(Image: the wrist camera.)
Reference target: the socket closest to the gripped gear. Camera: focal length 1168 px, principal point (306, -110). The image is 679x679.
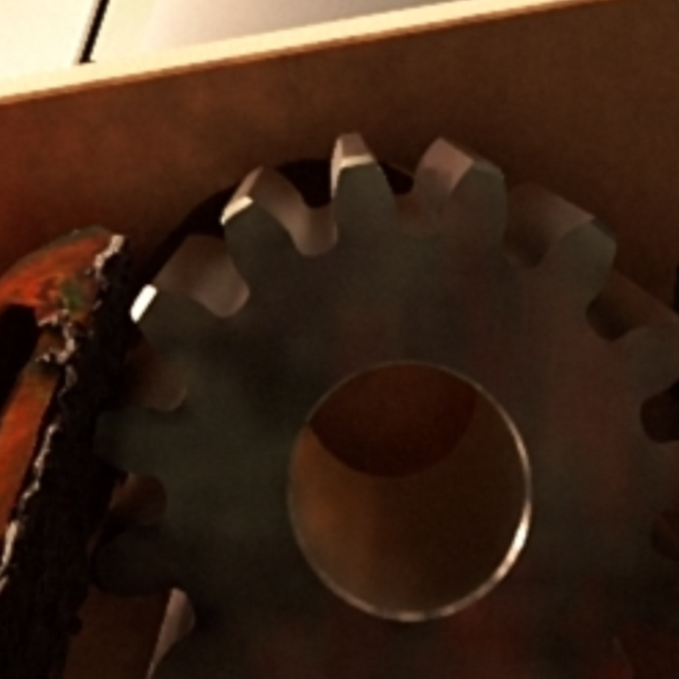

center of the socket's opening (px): (330, 396)
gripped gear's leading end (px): (388, 382)
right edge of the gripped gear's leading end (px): (635, 380)
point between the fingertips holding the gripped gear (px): (401, 354)
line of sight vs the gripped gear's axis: 14.8°
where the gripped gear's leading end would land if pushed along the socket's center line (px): (363, 356)
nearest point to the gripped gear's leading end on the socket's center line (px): (353, 425)
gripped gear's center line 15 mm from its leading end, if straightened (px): (448, 445)

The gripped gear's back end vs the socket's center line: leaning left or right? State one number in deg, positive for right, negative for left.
-14.0

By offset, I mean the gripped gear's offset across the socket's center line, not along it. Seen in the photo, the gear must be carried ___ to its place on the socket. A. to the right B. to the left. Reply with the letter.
B

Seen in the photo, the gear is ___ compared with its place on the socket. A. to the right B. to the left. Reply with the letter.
A

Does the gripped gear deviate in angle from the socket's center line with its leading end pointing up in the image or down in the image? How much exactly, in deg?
2.4° down

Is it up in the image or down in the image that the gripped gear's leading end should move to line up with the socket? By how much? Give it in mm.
3.4 mm down

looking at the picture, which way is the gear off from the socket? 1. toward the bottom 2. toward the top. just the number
2
